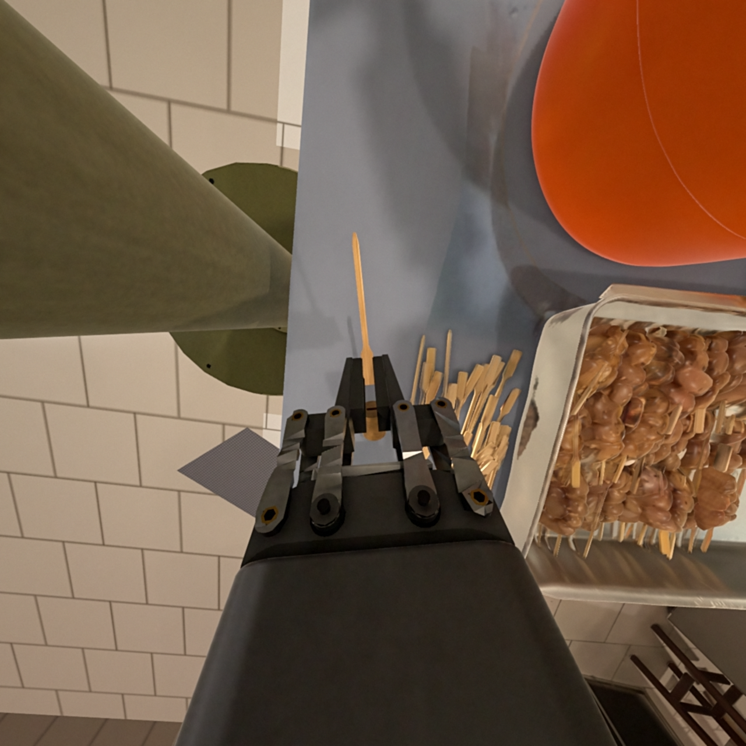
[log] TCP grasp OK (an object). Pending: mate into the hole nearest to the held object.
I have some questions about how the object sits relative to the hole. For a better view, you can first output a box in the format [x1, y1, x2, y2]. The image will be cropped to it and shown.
[340, 330, 440, 430]
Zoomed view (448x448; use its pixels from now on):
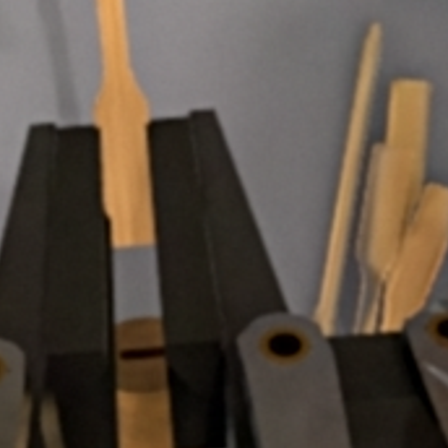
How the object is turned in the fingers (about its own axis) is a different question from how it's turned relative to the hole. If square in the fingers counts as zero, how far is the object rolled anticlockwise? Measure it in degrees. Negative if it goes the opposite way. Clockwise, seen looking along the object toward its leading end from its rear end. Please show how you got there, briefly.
Across its leading end, its midline runs from [110, 243] to [159, 239]
Square in the fingers, that would run from [110, 244] to [159, 239]
So it's rolled about 1° clockwise
=> -1
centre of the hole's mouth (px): [144, 353]
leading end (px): [134, 241]
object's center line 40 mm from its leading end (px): [114, 40]
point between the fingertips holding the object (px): [128, 180]
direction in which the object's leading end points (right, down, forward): [0.08, 0.83, 0.55]
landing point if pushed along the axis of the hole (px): [144, 346]
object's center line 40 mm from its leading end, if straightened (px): [115, 40]
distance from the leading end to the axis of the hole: 1.9 mm
